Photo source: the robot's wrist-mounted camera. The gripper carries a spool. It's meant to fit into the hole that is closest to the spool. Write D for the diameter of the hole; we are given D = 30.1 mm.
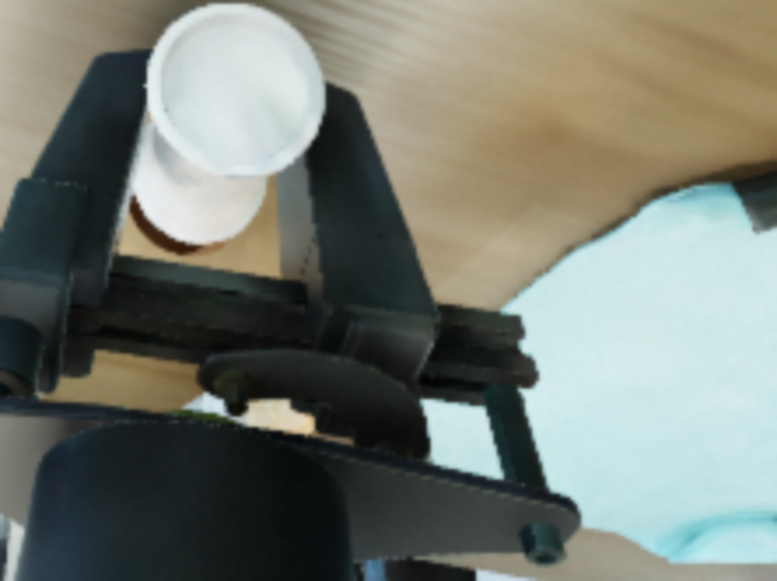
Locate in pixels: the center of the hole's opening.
(191, 181)
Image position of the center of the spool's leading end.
(199, 170)
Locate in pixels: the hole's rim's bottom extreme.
(191, 256)
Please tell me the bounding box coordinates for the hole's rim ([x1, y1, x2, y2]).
[124, 112, 257, 256]
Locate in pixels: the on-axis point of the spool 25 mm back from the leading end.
(214, 135)
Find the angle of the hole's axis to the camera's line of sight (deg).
10
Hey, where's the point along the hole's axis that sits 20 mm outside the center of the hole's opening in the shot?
(207, 173)
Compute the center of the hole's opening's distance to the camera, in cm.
18.7 cm
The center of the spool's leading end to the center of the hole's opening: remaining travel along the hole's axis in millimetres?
Can't tell exactly from nearly end-on: roughly 0 to 11 mm. A look from the side would settle it.
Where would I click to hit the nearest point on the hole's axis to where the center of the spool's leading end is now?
(195, 179)
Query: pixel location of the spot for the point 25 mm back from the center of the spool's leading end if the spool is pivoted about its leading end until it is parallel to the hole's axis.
(222, 158)
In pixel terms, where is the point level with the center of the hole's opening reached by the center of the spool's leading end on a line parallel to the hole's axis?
(195, 173)
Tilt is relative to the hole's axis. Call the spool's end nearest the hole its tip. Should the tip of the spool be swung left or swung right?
It should be swung left.
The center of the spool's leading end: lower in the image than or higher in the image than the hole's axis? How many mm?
1.8 mm higher
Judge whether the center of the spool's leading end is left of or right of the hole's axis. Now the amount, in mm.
0.9 mm right
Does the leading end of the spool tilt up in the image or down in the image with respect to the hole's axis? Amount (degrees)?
10° down
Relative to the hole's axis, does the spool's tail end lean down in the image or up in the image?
up
